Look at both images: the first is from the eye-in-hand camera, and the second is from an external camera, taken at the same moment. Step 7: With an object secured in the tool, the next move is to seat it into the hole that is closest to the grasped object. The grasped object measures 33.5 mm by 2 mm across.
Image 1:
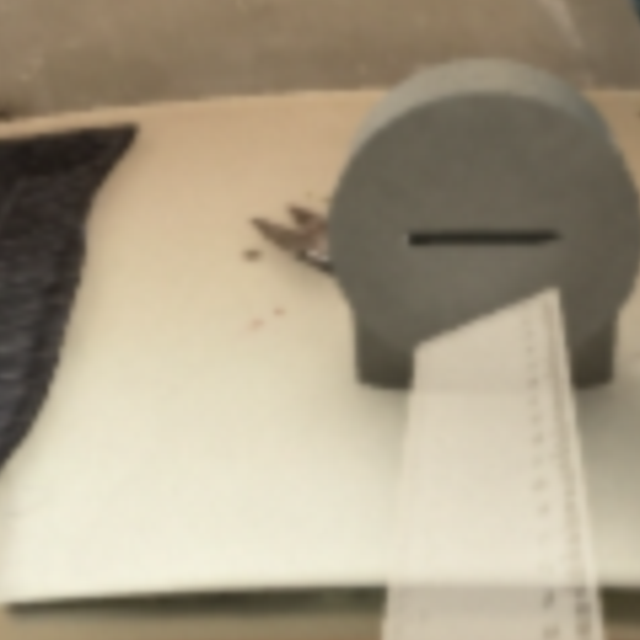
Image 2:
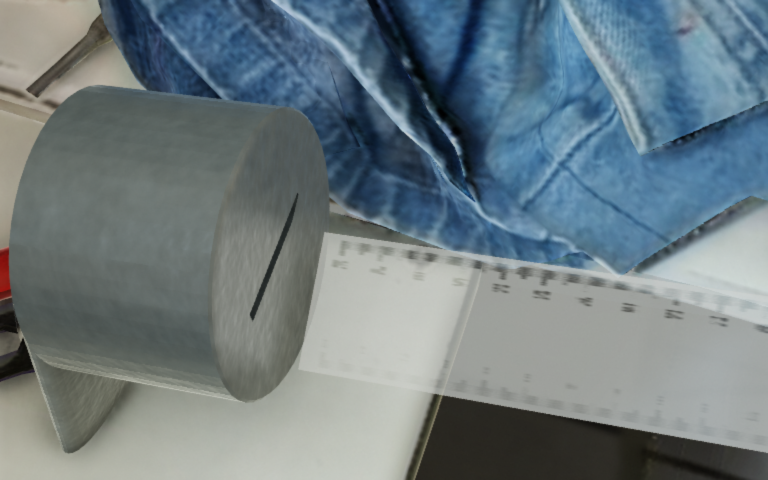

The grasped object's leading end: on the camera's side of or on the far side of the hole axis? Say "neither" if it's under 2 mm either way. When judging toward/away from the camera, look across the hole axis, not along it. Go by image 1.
Far side
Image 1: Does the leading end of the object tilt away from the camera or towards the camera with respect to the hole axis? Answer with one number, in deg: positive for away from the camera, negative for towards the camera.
1
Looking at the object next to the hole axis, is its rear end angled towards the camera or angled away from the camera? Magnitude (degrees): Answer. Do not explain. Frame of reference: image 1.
Towards, 1 degree
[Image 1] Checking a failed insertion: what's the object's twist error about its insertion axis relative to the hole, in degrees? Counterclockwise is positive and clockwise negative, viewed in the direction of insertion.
25°
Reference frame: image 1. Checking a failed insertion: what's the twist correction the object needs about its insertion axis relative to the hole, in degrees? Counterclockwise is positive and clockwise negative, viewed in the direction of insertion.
-25°
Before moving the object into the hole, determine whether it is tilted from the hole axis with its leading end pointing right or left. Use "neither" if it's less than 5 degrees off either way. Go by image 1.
neither
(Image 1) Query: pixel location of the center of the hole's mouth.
[486, 237]
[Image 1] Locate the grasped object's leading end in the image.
[487, 320]
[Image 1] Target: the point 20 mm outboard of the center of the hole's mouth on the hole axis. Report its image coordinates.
[487, 262]
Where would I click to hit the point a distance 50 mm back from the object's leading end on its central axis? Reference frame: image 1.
[488, 395]
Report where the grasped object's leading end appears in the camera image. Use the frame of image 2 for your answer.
[312, 300]
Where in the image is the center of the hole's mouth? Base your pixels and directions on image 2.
[275, 255]
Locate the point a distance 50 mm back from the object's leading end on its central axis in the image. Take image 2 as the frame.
[513, 333]
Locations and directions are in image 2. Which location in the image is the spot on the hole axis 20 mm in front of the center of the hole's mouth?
[356, 267]
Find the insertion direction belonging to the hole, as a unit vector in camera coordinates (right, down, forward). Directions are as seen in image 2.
[-0.94, -0.14, 0.31]
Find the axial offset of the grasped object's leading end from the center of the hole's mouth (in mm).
4.8 mm
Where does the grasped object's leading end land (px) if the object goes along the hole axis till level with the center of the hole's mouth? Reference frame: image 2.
[294, 298]
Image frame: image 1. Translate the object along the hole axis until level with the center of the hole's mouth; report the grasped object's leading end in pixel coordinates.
[487, 313]
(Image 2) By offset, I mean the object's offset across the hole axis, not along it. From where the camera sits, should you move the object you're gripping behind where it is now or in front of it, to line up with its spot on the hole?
In front
